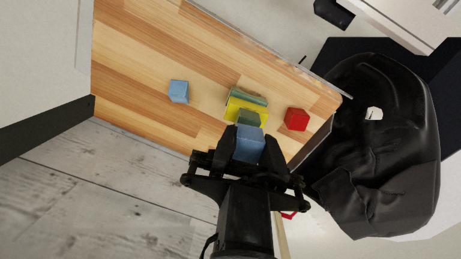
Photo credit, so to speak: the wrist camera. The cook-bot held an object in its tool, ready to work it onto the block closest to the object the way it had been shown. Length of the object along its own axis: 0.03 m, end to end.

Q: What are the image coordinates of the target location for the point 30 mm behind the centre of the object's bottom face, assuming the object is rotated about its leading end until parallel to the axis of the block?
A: (247, 152)

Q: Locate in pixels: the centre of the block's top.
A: (246, 129)

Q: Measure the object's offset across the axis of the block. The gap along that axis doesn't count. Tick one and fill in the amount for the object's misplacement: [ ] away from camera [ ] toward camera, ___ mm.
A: Toward camera, 4.2 mm

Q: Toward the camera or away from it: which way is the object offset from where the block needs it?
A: Toward

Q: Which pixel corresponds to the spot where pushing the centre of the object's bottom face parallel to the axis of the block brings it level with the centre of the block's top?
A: (245, 126)

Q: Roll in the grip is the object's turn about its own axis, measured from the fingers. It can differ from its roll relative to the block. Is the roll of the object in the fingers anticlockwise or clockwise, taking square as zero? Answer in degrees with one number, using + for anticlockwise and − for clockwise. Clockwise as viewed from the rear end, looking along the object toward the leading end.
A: 2.5

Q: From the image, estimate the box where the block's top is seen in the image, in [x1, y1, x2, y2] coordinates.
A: [232, 115, 261, 141]

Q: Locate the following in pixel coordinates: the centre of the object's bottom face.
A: (246, 136)

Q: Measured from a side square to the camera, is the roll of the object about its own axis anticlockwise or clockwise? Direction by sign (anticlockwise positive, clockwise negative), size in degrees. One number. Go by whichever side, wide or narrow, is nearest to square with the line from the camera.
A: -17.6

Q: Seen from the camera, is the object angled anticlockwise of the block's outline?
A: Yes

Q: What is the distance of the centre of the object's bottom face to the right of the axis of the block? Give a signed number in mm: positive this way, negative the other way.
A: -0.8

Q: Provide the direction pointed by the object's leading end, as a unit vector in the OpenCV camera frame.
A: [0.06, -0.48, 0.88]

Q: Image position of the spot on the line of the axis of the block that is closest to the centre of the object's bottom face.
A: (247, 139)
